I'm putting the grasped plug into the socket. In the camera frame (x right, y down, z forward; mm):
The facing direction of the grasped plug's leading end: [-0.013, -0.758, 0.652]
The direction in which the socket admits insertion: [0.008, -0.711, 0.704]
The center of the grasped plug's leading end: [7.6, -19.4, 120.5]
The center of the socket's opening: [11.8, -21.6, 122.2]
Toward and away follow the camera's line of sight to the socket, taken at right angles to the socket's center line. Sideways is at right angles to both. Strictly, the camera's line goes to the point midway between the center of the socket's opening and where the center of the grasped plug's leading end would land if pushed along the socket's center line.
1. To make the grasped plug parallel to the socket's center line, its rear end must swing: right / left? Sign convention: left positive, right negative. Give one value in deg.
1
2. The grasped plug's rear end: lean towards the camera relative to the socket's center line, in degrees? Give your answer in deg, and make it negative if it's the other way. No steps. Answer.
-4
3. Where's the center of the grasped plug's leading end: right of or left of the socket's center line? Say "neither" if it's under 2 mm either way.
left
